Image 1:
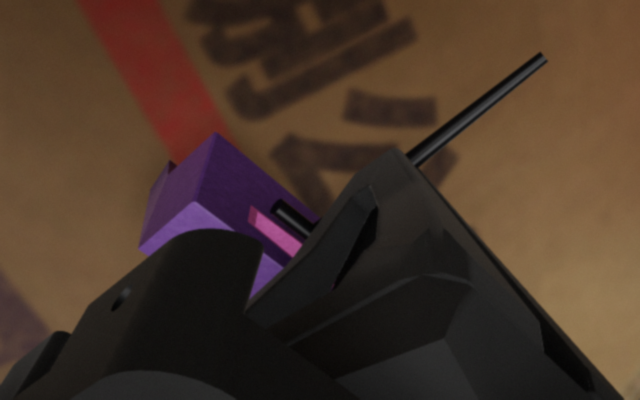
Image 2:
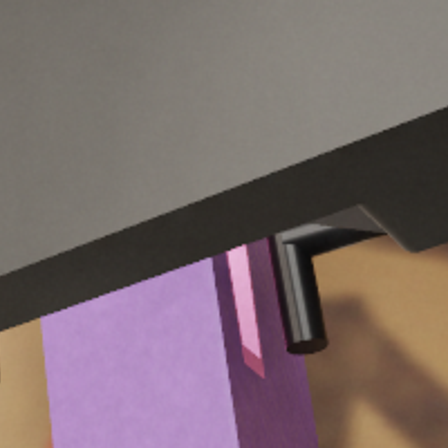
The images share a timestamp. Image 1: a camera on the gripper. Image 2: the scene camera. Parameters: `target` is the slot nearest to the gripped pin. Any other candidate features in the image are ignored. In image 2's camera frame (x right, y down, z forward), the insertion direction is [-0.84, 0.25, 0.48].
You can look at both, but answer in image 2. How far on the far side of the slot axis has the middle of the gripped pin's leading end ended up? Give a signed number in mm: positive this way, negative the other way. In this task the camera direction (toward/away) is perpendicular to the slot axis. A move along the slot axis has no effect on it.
+1
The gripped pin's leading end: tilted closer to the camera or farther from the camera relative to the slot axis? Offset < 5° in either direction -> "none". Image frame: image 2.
none
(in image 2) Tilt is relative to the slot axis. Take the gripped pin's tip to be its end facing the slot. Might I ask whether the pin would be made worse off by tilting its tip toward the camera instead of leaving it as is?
Yes
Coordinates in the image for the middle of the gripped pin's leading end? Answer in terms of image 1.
x=308, y=241
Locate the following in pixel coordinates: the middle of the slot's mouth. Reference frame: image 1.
x=297, y=250
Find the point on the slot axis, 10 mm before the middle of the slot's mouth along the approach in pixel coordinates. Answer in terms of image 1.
x=324, y=230
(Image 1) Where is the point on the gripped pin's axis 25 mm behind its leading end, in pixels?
x=379, y=186
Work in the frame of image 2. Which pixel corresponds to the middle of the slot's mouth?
x=234, y=237
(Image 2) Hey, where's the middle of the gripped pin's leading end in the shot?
x=267, y=243
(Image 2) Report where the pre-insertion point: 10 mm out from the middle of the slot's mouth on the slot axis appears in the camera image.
x=317, y=213
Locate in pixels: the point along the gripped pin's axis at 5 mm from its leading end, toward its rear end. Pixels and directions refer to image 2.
x=308, y=231
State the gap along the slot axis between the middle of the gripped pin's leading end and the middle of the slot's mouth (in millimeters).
3
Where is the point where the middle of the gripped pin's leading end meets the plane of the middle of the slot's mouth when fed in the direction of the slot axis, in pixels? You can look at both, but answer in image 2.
x=241, y=250
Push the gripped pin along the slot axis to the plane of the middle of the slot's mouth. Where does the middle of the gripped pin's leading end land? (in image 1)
x=300, y=248
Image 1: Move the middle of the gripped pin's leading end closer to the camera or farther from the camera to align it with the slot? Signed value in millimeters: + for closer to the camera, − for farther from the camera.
+2
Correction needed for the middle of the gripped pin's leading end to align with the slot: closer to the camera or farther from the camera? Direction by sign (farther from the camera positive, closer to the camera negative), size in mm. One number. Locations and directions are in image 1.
-2
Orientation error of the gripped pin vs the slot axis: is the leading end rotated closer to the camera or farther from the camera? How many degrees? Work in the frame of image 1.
1° closer
